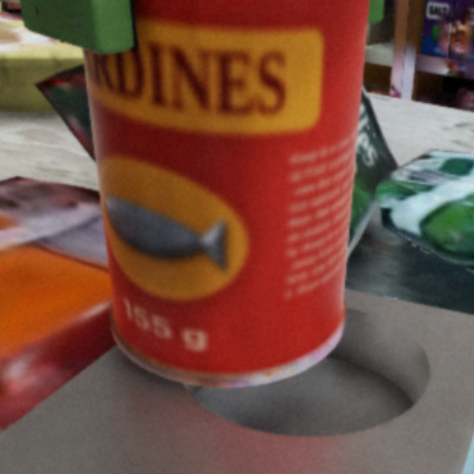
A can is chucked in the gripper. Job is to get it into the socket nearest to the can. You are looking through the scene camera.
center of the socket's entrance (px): (307, 359)
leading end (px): (231, 313)
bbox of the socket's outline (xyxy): [179, 303, 430, 436]
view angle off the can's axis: 55 deg
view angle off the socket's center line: 58 deg
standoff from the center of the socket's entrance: 3.5 mm
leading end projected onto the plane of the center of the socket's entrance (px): (231, 326)
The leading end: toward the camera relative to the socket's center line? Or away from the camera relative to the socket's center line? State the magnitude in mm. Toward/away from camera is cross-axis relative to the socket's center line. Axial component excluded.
15.1 mm away
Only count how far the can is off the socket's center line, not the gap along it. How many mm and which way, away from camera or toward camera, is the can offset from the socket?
15.1 mm away from the camera.
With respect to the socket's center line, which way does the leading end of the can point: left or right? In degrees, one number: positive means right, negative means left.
-1
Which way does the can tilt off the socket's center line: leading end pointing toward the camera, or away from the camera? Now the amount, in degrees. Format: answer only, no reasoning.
7 deg away
